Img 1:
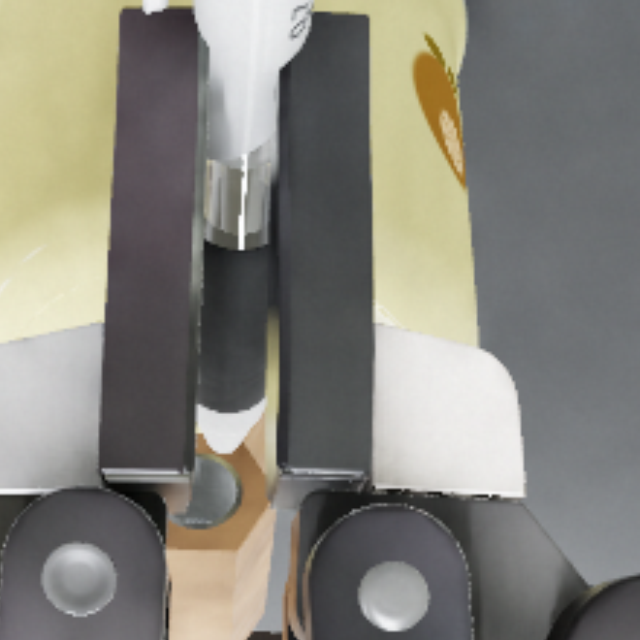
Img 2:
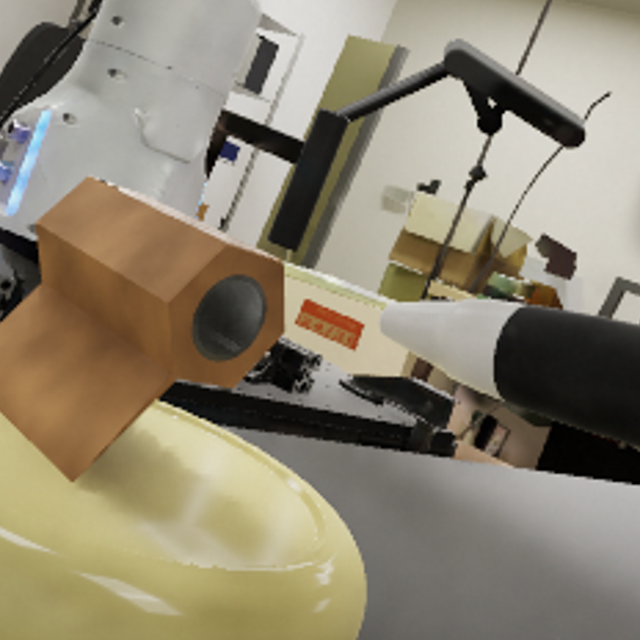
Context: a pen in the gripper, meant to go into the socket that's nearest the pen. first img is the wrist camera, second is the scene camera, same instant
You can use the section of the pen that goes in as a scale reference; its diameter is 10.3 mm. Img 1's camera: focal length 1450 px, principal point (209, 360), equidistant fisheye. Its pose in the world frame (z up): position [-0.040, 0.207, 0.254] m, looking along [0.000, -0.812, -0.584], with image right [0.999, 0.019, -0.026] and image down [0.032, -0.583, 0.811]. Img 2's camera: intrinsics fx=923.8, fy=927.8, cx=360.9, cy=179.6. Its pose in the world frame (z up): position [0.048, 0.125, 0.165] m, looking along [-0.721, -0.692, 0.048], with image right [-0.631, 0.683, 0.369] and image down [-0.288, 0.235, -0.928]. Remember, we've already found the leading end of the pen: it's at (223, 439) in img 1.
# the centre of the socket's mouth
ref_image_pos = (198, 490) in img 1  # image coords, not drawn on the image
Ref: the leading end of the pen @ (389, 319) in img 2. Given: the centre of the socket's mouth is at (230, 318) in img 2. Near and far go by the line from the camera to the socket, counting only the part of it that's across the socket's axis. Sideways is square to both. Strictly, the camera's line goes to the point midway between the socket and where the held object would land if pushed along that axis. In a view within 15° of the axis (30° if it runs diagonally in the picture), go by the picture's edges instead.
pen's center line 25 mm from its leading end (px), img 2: (575, 368)
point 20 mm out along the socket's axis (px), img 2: (321, 371)
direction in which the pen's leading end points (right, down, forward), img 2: [-0.73, -0.09, 0.68]
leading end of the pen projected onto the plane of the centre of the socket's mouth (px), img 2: (241, 247)
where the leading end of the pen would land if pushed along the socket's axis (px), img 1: (218, 551)
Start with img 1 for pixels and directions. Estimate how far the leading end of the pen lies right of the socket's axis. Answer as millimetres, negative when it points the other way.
3
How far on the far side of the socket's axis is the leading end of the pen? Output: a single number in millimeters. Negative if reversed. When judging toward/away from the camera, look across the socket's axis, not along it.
-10
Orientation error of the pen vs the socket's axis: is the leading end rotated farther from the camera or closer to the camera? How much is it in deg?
farther, 9°
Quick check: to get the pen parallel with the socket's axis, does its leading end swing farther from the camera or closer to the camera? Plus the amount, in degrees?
closer, 9°
